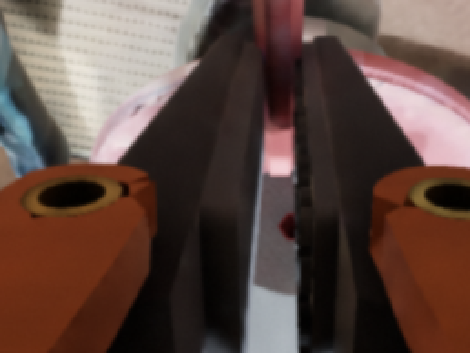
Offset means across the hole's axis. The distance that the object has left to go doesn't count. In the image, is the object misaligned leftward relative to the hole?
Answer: Yes
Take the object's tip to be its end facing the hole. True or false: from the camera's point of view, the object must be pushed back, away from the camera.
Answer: True
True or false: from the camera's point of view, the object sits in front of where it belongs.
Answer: True
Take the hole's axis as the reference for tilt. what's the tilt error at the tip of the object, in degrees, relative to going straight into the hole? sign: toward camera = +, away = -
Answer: -9°
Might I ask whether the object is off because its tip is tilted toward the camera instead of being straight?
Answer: No
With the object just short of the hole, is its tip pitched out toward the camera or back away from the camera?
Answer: Back away from the camera
